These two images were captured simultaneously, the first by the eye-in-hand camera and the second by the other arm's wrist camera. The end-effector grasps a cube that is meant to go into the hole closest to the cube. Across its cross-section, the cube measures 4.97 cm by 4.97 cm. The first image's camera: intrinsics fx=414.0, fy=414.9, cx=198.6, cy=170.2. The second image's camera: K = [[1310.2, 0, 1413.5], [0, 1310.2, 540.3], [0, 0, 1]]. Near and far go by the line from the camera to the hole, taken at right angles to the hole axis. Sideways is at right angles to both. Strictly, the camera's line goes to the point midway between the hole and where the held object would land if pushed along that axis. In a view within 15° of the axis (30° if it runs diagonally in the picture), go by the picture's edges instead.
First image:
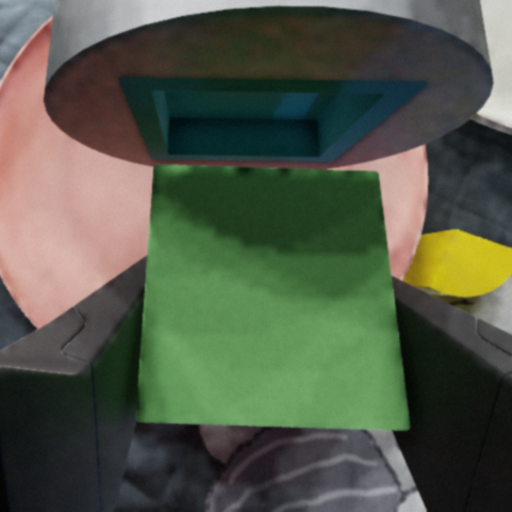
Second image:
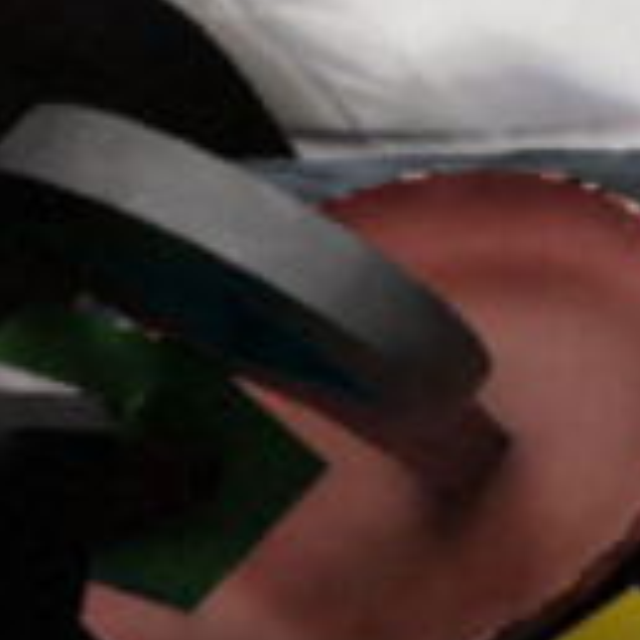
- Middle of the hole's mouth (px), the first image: (253, 130)
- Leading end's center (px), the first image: (251, 197)
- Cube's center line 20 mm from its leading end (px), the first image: (252, 272)
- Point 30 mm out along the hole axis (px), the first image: (255, 241)
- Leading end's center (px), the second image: (191, 385)
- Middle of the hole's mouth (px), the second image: (225, 322)
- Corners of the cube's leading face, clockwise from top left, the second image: (33, 296), (198, 347), (333, 466), (184, 419)
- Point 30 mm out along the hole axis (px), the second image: (144, 414)
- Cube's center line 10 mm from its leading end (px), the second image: (160, 414)
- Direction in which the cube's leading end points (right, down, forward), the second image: [0.30, -0.80, 0.52]
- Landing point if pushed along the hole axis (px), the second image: (237, 332)
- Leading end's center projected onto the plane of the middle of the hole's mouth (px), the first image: (250, 135)
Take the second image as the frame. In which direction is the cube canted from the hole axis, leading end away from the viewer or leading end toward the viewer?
Away
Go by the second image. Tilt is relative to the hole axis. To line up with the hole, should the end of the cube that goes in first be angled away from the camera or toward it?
toward
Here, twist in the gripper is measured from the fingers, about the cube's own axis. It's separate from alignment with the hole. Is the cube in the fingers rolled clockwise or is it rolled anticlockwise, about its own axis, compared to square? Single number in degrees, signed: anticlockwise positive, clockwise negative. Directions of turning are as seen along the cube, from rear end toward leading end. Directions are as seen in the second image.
-1
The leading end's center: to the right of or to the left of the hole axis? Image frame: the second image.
Right
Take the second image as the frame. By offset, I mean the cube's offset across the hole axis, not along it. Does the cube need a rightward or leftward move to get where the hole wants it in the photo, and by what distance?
Leftward, 3 mm
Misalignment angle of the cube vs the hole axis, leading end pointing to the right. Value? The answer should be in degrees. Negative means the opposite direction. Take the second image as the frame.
5
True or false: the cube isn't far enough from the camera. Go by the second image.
False
